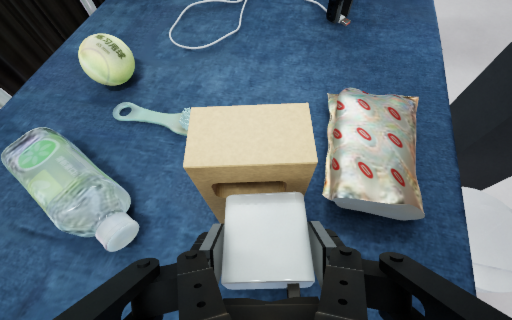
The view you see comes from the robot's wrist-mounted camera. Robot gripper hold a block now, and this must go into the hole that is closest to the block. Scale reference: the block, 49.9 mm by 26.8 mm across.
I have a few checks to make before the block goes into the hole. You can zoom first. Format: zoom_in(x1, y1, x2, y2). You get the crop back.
zoom_in(150, 130, 340, 320)
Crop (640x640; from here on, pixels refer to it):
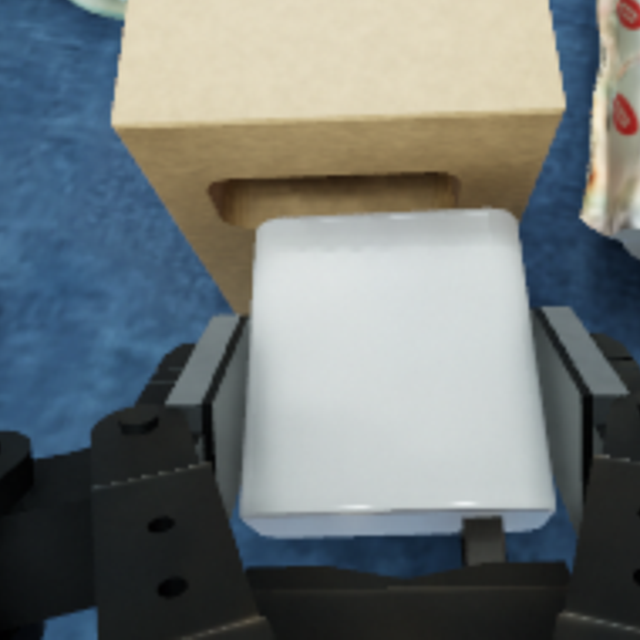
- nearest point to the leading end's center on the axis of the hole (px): [336, 245]
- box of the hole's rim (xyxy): [200, 170, 463, 228]
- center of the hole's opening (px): [335, 202]

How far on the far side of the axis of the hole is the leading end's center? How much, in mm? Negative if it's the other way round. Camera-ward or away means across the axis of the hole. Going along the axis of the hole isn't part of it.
-2
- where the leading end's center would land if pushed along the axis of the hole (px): [385, 197]

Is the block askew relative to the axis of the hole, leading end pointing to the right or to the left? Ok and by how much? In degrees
right, 0.3 degrees

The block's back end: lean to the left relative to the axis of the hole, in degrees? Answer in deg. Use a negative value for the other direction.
0.3

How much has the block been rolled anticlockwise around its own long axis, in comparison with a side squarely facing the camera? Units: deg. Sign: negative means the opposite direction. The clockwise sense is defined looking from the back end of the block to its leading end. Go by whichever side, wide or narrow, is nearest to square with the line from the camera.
1.4

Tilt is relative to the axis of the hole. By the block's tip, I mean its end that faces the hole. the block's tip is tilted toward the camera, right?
no

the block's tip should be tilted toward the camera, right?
yes
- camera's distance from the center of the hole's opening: 17.1 cm
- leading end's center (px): [387, 240]
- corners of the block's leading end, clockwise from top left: [251, 216], [519, 204], [507, 262], [273, 272]

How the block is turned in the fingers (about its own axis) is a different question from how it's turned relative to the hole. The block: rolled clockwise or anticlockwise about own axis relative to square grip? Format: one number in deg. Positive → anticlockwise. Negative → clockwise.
2.0
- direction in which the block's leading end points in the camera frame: [-0.02, -0.82, 0.57]
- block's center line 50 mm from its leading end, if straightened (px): [398, 522]
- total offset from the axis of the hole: 10 mm
